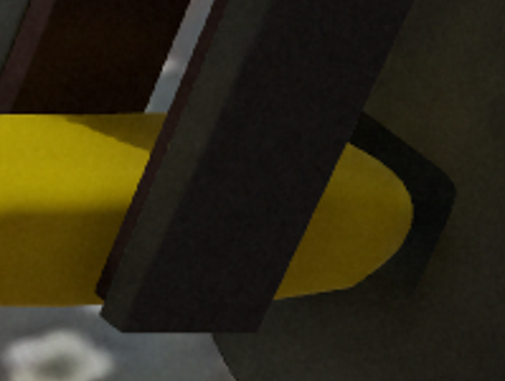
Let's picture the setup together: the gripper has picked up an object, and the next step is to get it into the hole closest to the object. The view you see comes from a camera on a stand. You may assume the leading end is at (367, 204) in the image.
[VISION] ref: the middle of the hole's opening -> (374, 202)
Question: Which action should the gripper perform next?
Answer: It's lined up and straight, so push it straight in.

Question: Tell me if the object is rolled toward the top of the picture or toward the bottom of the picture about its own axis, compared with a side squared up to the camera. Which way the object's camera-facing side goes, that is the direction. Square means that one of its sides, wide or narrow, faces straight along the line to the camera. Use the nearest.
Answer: down

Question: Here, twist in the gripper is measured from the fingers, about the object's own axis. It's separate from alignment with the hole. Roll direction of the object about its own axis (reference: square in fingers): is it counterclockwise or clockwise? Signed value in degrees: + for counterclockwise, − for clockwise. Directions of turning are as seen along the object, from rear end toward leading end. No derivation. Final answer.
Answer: -4
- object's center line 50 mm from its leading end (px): (41, 210)
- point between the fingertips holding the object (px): (96, 248)
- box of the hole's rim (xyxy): [288, 95, 463, 311]
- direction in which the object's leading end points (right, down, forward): [0.66, 0.02, 0.75]
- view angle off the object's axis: 40°
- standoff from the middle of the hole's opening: 1 mm
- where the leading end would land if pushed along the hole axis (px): (375, 204)
